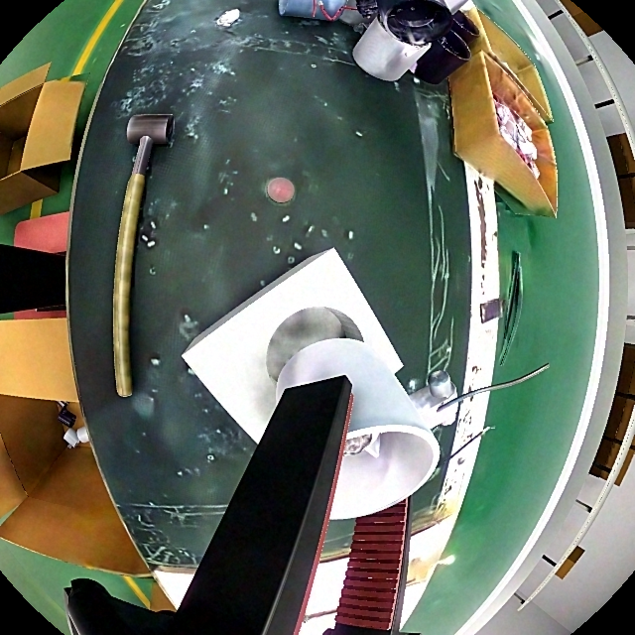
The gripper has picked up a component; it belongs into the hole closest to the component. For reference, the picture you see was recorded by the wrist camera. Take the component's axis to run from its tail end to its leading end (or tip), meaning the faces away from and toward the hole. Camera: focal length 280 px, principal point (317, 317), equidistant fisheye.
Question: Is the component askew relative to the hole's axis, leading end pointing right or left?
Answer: Right
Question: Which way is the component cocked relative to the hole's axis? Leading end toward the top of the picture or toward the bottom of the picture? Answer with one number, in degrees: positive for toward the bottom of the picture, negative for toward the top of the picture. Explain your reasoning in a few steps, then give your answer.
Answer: Leading end at (334, 388)
50 mm back along its center line: (360, 471)
If it were straight, that would be at (386, 436)
The difference has a component of 34.7 px toward the bottom of the picture
At about 2.35 px/mm, that's 34.7 / 2.35 = 14.8 mm
Its tail end leans asin(14.8 / 50) = 17° that way, so its leading end points toward the top of the picture
Final answer: -17
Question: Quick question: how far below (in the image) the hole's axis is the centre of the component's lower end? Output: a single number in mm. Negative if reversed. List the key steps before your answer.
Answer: Leading end at (334, 388), hole at (318, 358)
Gap along the axis ≈ 22.3 mm
Pushed straight in, it lands at (320, 375)
Its miss has a component of 17.1 px toward the bottom of the picture
Scale that way ≈ 1.73 px/mm
Offset = 17.1 / 1.73 = 9.9 mm
Final answer: 9.9
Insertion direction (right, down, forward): [-0.29, -0.10, 0.95]
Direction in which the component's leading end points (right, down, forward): [-0.14, -0.39, 0.91]
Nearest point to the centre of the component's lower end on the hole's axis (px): (332, 369)
